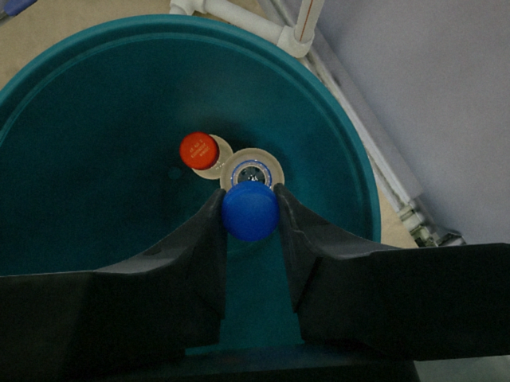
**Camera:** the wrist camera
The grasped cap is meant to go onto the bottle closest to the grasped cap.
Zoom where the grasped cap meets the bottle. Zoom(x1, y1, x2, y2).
zoom(190, 150, 320, 280)
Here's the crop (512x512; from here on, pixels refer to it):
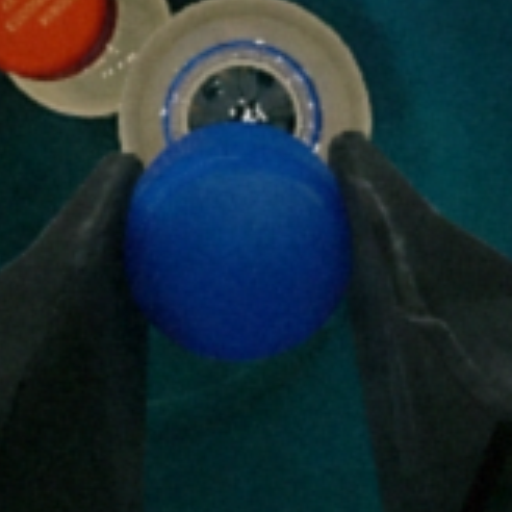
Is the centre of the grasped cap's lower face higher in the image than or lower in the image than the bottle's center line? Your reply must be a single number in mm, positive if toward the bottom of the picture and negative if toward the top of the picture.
15
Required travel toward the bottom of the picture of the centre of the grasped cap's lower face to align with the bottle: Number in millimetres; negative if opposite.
-15
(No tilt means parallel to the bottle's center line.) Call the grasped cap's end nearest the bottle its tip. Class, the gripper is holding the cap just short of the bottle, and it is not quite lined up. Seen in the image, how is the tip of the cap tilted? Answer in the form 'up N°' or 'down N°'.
up 13.4°
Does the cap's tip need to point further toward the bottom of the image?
Yes
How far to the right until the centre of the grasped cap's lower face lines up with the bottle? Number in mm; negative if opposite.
0
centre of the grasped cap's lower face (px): [237, 227]
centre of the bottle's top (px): [241, 119]
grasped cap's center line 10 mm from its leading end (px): [239, 252]
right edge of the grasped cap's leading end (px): [346, 225]
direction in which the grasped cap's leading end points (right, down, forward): [-0.04, -0.27, 0.96]
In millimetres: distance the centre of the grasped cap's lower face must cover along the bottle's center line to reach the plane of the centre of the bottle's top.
Unclear from nearly end-on: probably 25 to 43 mm. A side view would settle it.
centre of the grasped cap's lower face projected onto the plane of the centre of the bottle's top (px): [241, 204]
